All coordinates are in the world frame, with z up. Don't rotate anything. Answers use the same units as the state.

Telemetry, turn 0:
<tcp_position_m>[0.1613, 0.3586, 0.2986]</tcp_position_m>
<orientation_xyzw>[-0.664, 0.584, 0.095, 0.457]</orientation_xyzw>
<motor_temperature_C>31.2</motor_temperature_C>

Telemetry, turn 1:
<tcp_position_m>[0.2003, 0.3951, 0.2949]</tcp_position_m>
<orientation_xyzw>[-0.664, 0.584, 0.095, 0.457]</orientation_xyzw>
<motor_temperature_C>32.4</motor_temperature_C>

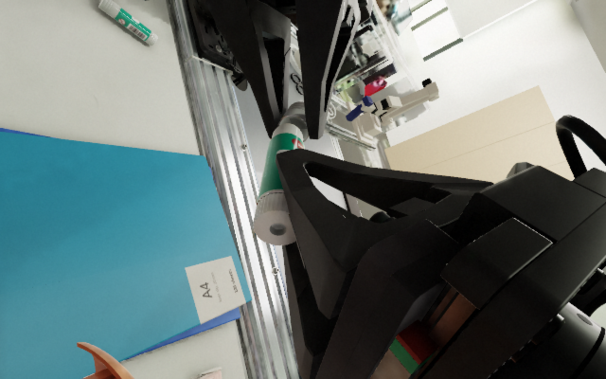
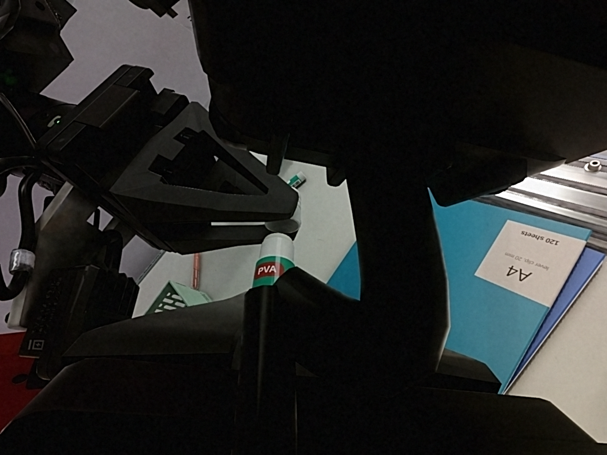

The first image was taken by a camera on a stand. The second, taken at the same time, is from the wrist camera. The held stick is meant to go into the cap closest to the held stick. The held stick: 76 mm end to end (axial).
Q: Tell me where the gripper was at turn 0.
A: [0.1613, 0.3586, 0.2986]

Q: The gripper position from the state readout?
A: [0.2003, 0.3951, 0.2949]
